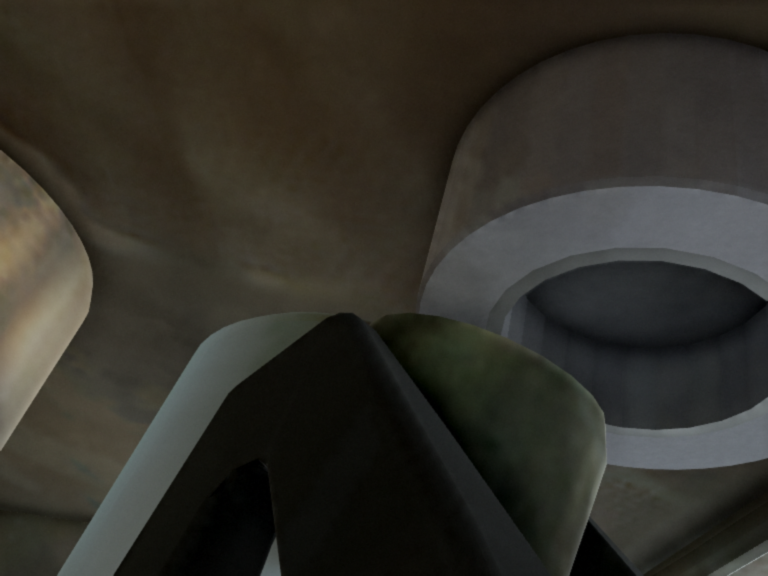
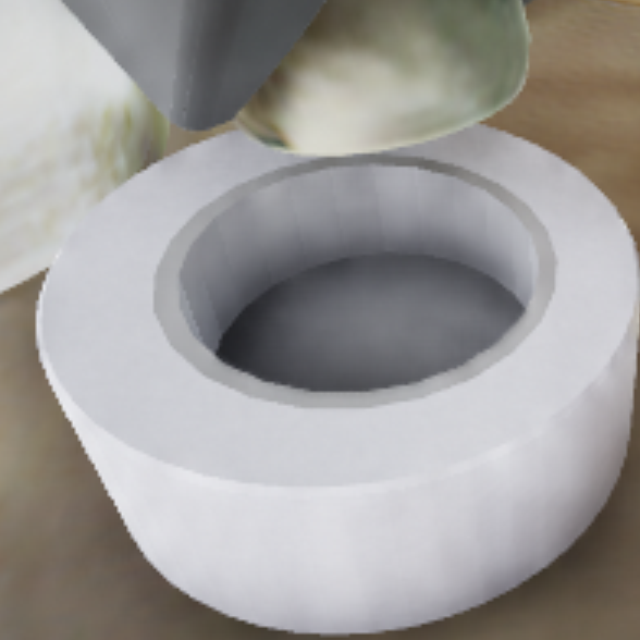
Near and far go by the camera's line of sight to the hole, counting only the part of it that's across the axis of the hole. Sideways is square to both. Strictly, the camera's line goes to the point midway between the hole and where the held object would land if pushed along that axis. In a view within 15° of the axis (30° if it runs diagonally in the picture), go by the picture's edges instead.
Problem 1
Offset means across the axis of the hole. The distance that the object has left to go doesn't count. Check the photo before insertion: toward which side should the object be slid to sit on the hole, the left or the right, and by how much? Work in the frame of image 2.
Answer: The left, 3 mm

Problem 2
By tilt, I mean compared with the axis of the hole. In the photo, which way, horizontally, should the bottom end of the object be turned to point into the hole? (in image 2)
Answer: Left

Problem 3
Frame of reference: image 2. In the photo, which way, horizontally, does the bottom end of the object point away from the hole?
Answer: Right

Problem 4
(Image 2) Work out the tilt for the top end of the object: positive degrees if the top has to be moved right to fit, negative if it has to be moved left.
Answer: +9°

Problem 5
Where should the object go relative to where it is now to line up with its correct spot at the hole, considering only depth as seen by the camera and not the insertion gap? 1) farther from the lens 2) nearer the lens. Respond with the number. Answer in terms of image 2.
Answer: 2

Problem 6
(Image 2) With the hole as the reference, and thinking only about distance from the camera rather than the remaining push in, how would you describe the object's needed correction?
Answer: Closer to the camera

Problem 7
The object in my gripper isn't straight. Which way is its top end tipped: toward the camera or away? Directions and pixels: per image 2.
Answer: Away from the camera.
